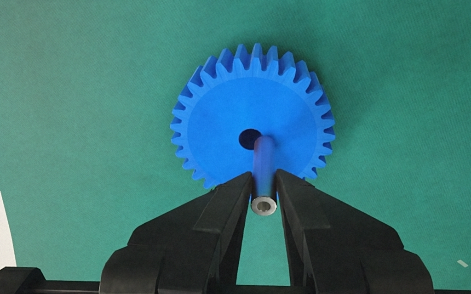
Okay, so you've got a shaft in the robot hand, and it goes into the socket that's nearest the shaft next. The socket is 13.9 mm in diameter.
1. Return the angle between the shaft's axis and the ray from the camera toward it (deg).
32

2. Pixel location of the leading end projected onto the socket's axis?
[250, 141]

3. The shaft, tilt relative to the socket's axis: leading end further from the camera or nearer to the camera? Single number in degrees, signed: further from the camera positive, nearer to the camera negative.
-1

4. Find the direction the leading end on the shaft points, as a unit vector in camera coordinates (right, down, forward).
[0.08, -0.53, 0.84]

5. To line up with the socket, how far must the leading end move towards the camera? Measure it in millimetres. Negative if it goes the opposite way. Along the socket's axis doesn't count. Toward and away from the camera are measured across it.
1.8

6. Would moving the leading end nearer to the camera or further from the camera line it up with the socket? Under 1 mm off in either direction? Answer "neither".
nearer

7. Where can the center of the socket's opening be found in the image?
[251, 139]

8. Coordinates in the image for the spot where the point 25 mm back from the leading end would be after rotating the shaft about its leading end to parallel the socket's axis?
[264, 168]

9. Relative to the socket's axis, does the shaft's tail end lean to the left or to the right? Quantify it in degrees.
0°

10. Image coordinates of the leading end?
[264, 144]

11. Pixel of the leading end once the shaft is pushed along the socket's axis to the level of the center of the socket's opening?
[264, 143]
